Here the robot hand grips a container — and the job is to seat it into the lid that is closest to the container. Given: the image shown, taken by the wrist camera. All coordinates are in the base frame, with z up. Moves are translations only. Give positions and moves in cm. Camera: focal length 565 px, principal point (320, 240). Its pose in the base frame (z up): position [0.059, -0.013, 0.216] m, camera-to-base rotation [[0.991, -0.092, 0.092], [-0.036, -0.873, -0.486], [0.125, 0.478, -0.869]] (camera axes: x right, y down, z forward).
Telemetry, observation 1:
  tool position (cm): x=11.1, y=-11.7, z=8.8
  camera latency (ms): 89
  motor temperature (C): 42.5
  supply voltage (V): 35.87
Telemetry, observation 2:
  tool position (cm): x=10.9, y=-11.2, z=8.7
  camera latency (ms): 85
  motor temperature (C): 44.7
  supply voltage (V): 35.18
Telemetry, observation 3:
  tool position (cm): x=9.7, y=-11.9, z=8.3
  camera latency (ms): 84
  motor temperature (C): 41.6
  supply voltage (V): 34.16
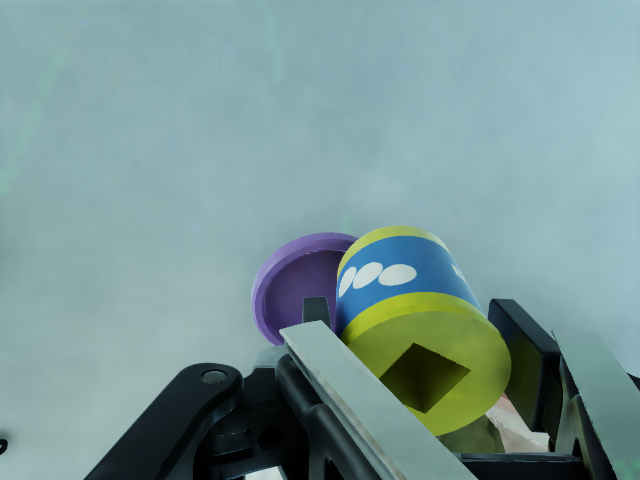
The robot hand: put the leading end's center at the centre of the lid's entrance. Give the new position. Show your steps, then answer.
Now at x=9.7, y=-11.9, z=8.3
Move by x=-2.3, y=-1.6, z=-0.8
x: 9.7 - 2.3 = 7.4
y: -11.9 - 1.6 = -13.5
z: 8.3 - 0.8 = 7.5
Final answer: x=7.4, y=-13.5, z=7.5

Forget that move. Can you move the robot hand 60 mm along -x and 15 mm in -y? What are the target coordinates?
x=3.7, y=-13.4, z=8.3

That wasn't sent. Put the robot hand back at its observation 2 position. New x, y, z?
x=10.9, y=-11.2, z=8.7
